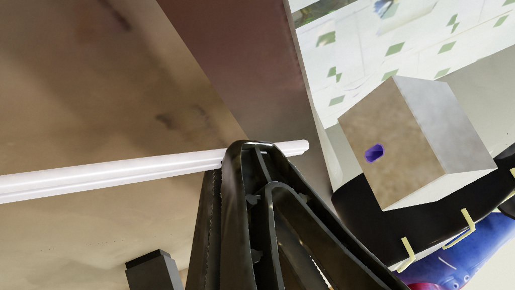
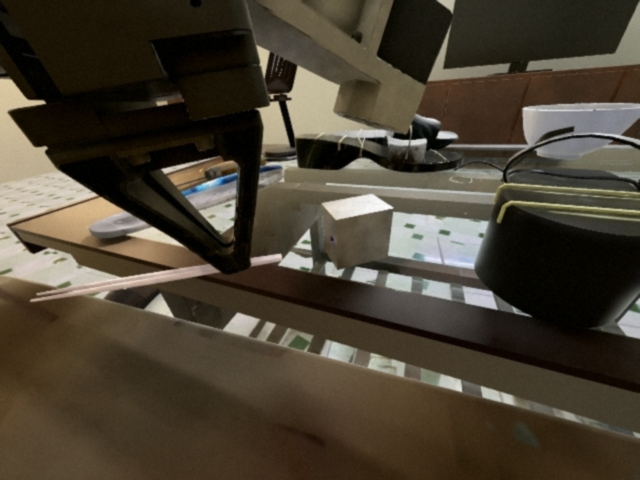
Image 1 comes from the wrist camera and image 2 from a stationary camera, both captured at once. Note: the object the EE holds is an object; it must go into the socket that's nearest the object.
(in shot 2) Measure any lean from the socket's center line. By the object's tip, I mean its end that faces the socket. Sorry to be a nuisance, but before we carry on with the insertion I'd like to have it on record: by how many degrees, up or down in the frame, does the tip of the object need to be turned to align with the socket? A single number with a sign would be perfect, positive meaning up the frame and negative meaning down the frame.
+4°
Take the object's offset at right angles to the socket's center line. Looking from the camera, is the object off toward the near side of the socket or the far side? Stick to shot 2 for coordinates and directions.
Far side
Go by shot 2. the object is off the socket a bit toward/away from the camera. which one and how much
away, 1.5 mm
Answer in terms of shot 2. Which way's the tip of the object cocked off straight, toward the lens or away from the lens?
Away
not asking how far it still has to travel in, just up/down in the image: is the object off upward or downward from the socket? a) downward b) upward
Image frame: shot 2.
a
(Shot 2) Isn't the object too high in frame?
No
